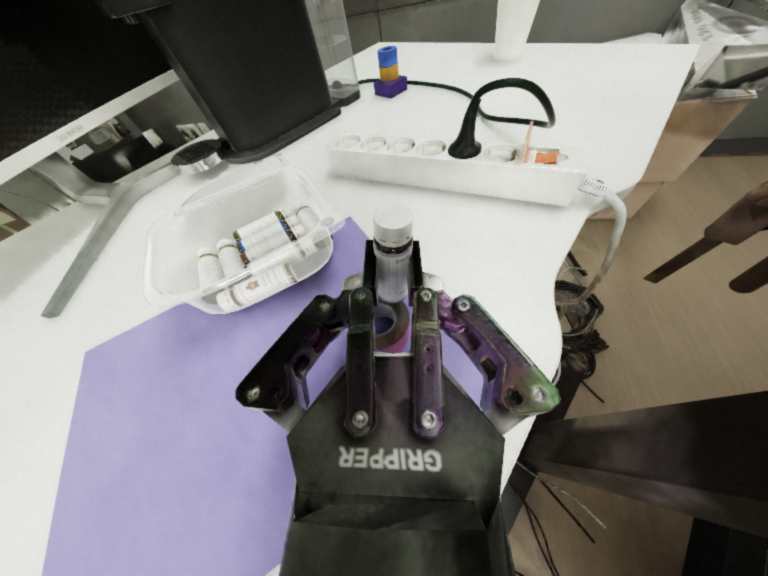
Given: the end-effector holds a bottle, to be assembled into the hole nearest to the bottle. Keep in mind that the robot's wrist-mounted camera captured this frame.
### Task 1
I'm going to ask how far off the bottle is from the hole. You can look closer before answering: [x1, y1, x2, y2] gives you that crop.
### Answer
[310, 180, 480, 350]
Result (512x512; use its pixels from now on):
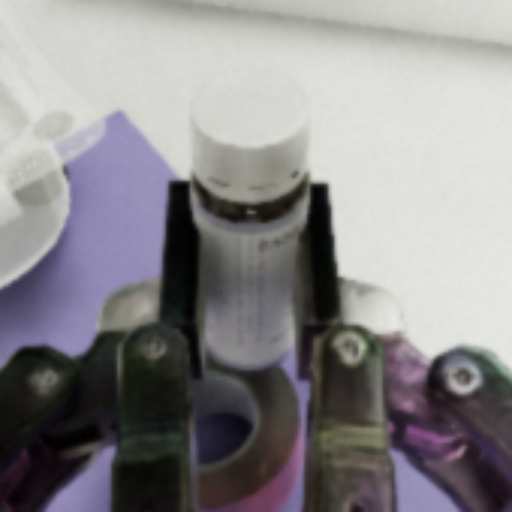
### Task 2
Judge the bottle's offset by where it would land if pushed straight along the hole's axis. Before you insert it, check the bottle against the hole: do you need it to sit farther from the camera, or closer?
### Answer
Closer
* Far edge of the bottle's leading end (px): x=238, y=304
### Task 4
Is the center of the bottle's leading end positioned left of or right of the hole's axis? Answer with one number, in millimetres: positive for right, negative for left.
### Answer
16.8
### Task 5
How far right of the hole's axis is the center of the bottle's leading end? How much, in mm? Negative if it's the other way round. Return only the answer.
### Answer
16.8
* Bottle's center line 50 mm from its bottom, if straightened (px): x=222, y=211
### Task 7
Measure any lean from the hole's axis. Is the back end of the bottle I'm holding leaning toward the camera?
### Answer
Yes.
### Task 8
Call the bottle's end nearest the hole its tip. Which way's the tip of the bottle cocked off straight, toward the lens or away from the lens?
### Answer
Away
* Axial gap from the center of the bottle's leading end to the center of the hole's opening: 16.9 mm
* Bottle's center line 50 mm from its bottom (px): x=249, y=209
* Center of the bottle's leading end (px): x=249, y=338
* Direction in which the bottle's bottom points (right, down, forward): [0.03, 0.54, 0.84]
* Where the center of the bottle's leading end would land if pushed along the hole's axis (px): x=256, y=370
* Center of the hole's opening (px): x=207, y=417
